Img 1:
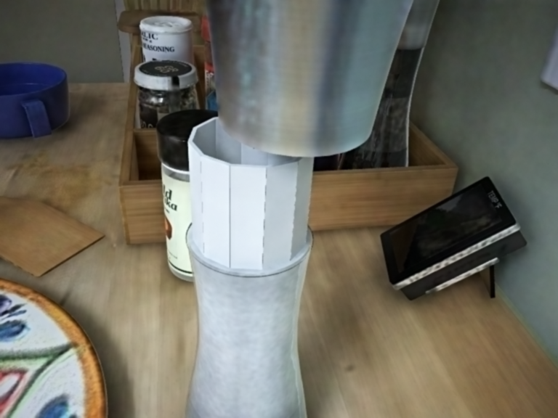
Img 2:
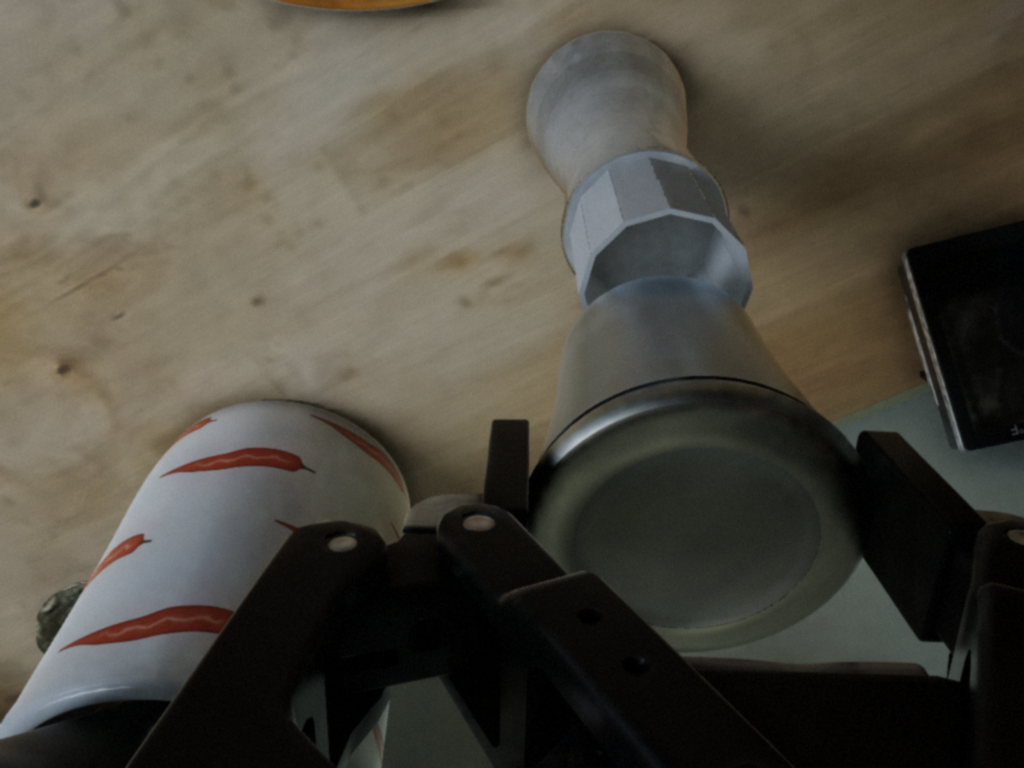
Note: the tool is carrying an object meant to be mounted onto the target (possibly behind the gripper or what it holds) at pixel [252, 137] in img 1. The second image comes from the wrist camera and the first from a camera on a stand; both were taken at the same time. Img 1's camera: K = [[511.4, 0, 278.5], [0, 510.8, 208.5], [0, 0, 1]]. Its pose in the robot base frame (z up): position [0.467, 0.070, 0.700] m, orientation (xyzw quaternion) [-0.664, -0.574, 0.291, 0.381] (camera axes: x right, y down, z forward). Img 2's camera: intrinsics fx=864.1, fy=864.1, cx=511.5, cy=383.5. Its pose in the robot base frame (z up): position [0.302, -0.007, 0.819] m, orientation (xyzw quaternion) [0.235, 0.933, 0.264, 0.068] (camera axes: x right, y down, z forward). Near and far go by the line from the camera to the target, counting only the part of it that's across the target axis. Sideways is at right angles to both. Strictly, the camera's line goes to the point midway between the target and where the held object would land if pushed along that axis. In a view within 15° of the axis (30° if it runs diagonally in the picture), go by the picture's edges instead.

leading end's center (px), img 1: (295, 119)
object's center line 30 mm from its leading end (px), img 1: (304, 21)
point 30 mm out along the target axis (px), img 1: (255, 46)
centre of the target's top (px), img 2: (665, 291)
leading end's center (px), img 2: (659, 363)
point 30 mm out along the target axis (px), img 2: (686, 351)
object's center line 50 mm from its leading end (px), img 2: (685, 497)
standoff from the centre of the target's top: 9.7 mm
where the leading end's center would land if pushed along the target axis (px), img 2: (654, 343)
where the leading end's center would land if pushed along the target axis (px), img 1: (293, 147)
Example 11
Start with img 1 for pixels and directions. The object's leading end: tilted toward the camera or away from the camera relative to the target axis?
away
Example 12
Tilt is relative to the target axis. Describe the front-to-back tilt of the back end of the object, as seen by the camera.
Leaning toward the camera
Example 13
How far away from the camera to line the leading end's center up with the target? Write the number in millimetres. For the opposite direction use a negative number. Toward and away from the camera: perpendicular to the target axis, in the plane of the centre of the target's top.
6.0
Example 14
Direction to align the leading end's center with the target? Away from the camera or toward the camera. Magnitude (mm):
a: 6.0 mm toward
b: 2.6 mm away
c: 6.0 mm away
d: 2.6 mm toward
c
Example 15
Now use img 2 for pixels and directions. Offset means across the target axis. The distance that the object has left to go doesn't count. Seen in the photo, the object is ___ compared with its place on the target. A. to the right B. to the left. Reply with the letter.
B
